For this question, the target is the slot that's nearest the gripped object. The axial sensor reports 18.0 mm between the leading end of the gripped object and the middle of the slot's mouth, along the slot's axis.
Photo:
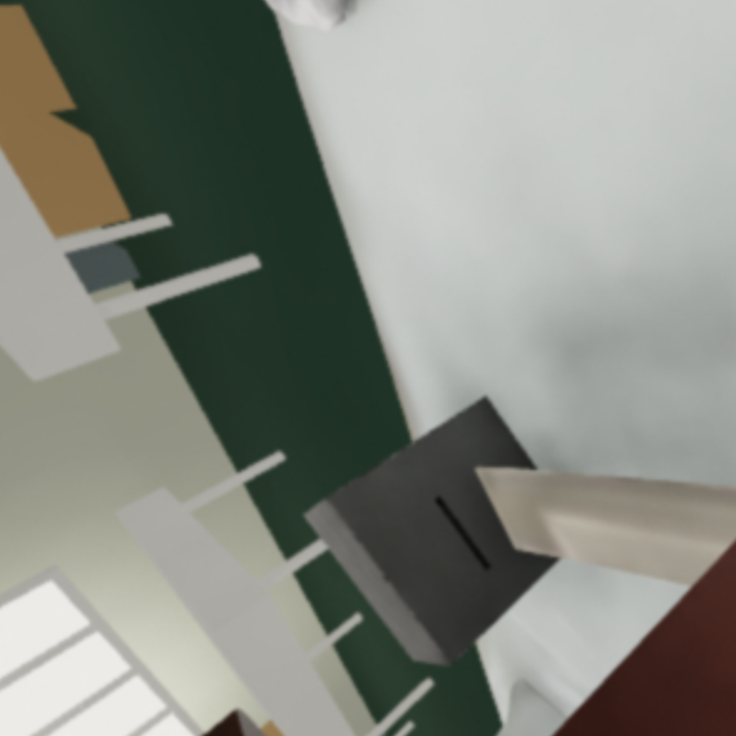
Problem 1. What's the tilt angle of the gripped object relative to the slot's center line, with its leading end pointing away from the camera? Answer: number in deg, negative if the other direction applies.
-3.9

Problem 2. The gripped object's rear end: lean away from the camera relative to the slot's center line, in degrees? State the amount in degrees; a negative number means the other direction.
3.9

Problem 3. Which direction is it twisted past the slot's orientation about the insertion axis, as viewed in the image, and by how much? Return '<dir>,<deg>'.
clockwise,4.1

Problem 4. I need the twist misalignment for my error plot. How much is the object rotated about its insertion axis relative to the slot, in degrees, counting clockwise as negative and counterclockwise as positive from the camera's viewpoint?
-4.1°

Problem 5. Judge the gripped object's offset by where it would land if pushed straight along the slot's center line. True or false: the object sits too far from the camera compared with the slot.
True

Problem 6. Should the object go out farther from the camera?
No

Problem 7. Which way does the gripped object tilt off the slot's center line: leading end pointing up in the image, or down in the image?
Up

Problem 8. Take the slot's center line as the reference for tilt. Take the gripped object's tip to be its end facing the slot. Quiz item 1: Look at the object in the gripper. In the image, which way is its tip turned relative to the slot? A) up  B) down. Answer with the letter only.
A

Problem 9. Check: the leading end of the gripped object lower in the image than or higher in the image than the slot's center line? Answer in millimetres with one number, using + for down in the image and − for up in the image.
-3.9

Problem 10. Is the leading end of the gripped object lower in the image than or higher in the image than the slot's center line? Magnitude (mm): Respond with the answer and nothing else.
3.9 mm higher
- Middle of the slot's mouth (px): (463, 533)
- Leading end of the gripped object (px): (496, 508)
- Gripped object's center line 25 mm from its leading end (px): (549, 514)
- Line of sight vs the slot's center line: 20.7 degrees
